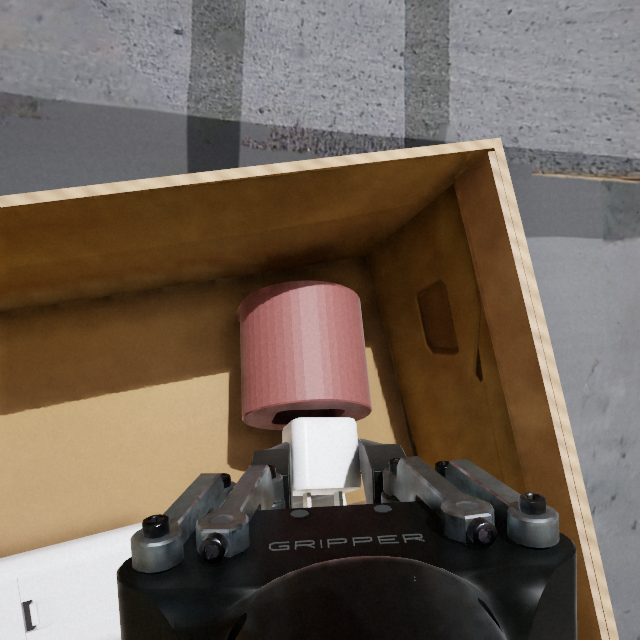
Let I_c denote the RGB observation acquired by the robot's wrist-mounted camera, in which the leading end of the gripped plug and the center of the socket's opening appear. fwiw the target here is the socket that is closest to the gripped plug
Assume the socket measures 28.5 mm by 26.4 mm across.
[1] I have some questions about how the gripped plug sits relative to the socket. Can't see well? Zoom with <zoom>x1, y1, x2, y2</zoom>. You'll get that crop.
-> <zoom>240, 340, 430, 530</zoom>
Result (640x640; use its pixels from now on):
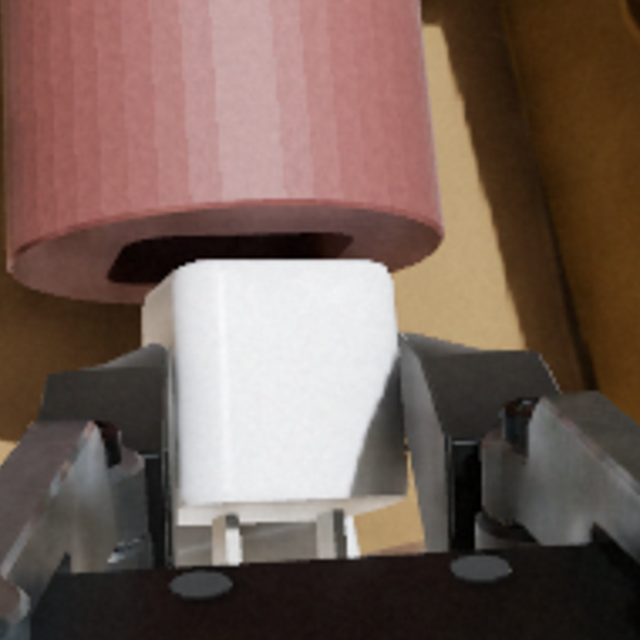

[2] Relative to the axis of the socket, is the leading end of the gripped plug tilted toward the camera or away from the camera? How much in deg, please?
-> toward, 1 degree

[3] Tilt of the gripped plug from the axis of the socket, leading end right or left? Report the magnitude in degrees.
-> right, 1 degree

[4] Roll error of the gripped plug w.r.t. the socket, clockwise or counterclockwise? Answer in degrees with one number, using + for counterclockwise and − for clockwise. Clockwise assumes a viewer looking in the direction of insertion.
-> -5

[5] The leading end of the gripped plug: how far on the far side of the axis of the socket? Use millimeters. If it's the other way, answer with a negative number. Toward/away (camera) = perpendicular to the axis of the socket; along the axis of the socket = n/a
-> -6

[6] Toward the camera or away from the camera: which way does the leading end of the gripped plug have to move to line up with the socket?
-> away

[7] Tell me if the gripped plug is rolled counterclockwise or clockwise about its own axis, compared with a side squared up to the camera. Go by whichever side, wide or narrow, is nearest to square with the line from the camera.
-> clockwise

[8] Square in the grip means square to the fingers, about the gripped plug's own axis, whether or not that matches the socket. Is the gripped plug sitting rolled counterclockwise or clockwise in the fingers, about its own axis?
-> clockwise

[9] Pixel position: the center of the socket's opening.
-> (227, 259)

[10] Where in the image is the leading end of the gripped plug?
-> (263, 276)

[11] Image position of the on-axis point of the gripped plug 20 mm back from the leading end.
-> (273, 446)

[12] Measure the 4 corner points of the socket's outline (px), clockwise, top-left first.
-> (127, 237), (363, 231), (315, 279), (100, 286)

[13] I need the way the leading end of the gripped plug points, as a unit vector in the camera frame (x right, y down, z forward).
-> [-0.06, -0.93, 0.37]

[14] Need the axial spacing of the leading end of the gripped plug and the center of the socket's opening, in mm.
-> 4 mm

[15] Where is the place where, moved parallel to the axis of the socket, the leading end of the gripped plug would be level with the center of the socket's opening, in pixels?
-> (261, 245)
